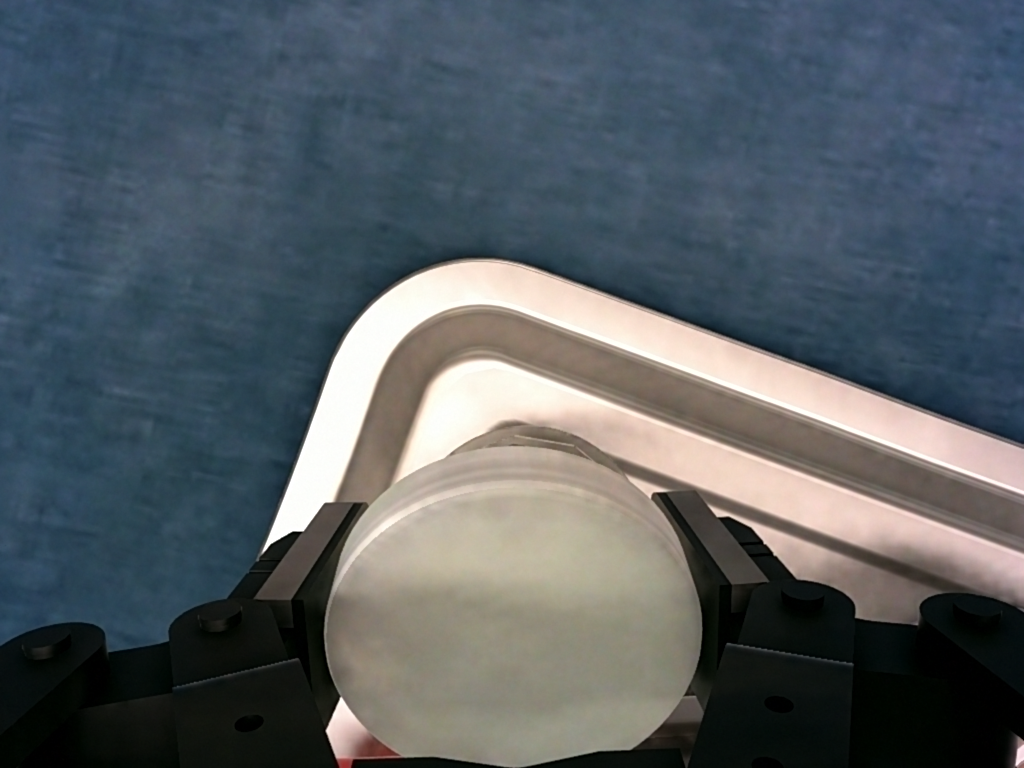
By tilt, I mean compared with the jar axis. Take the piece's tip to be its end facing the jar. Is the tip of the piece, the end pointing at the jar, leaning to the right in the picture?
No

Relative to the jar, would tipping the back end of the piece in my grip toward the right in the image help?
No

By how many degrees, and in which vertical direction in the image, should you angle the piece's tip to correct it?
26° down

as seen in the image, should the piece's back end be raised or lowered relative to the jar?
it should be raised.
